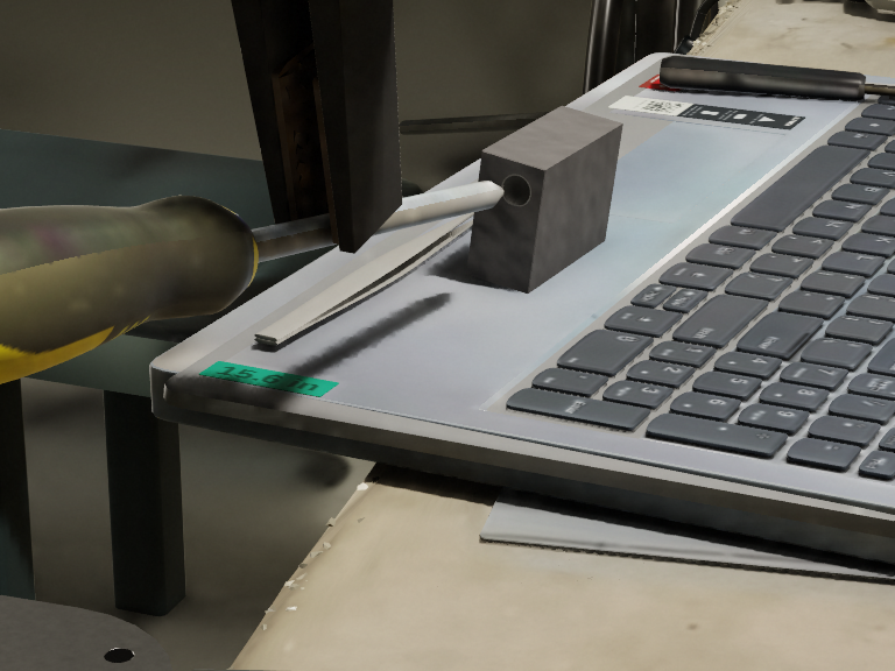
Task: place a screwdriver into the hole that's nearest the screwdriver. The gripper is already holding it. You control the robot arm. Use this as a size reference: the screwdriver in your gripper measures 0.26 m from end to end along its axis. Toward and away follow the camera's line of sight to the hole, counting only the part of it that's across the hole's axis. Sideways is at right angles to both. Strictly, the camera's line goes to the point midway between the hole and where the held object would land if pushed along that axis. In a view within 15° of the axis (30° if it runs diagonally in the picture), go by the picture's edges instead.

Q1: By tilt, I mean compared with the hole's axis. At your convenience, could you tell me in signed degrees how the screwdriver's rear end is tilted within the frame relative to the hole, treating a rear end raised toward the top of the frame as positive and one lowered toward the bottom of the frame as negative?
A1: +8°

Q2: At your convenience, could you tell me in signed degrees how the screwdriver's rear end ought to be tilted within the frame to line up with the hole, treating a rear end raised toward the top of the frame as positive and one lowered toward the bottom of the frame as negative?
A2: -8°

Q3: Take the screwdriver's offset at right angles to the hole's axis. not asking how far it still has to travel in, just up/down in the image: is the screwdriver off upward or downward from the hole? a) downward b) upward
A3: b

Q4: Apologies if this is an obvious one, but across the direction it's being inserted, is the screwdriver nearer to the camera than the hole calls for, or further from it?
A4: nearer

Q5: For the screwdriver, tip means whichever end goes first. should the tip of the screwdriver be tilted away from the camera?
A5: no
